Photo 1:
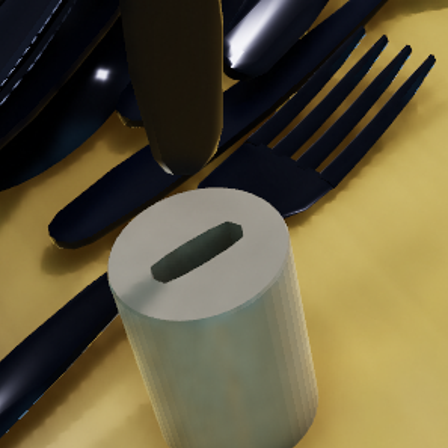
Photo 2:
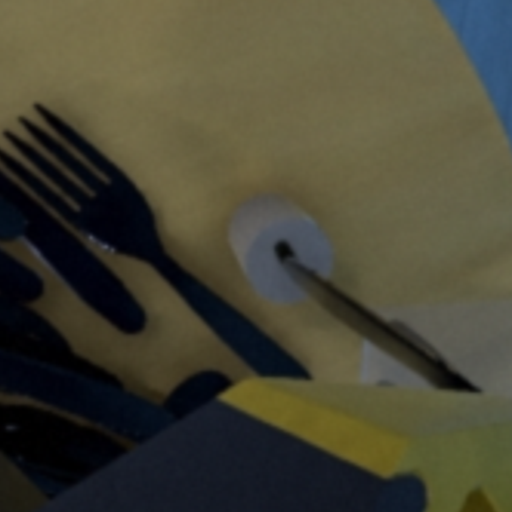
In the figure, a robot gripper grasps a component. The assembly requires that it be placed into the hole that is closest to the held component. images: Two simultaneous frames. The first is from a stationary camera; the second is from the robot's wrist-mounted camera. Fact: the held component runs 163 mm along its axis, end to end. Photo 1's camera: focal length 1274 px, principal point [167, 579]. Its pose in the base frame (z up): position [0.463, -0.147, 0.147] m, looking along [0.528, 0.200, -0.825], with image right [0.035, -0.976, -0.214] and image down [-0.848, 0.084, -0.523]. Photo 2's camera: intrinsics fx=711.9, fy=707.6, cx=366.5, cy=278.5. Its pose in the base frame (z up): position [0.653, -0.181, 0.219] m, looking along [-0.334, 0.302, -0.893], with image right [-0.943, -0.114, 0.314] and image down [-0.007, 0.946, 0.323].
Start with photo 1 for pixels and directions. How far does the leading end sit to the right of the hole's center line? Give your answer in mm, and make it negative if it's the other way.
2.5
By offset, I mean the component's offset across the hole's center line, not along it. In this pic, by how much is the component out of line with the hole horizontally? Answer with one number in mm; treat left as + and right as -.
-2.5 mm
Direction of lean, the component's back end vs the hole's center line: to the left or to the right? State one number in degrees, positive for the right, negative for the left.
4
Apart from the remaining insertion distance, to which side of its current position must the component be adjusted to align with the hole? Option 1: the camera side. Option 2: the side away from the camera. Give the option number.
1
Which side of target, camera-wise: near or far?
Far.
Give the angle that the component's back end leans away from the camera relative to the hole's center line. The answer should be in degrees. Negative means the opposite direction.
-6
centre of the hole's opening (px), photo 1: [196, 251]
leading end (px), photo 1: [192, 166]
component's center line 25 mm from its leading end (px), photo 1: [168, 16]
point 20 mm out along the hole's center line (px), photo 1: [167, 141]
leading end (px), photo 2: [289, 268]
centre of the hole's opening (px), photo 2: [290, 262]
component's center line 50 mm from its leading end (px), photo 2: [358, 320]
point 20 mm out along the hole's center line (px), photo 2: [306, 283]
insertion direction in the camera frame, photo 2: [-0.31, -0.32, 0.89]
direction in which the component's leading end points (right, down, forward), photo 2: [-0.41, -0.24, 0.88]
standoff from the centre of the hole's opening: 12.7 mm
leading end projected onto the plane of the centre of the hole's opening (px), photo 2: [280, 255]
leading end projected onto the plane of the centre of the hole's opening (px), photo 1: [209, 234]
